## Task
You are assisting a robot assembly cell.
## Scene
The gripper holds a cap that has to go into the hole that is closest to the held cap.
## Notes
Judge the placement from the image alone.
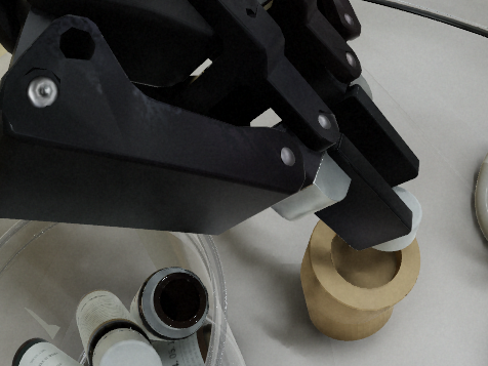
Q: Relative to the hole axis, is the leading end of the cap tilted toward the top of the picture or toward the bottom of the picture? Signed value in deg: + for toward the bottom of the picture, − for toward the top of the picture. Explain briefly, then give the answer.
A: Leading end at x=385, y=225
10 mm back along its center line: x=390, y=207
If it were straight, that would be at x=394, y=213
The difference has a component of 6.8 px toward the top of the picture
At about 2.75 px/mm, that's 6.8 / 2.75 = 2.5 mm
Its back end leans asin(2.5 / 10) = 14° that way, so its leading end points toward the bottom of the picture
So: 14
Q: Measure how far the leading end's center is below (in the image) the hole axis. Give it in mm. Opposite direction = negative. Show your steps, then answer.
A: Leading end at x=385, y=225, hole at x=366, y=252
Gap along the axis ≈ 7.5 mm
Pushed straight in, it lands at x=379, y=233
Its miss has a component of 20.8 px toward the top of the picture
Scale that way ≈ 2.6 px/mm
Offset = 20.8 / 2.6 = 8.0 mm
So: -8.0
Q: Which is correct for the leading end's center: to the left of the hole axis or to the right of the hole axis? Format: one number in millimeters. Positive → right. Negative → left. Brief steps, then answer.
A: Leading end at x=385, y=225, hole at x=366, y=252
Gap along the axis ≈ 7.5 mm
Pushed straight in, it lands at x=379, y=233
Its miss has a component of 11.8 px right
Scale that way ≈ 2.72 px/mm
Offset = 11.8 / 2.72 = 4.3 mm
So: 4.3
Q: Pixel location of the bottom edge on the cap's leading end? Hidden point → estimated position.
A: x=386, y=251
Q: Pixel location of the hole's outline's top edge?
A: x=368, y=219
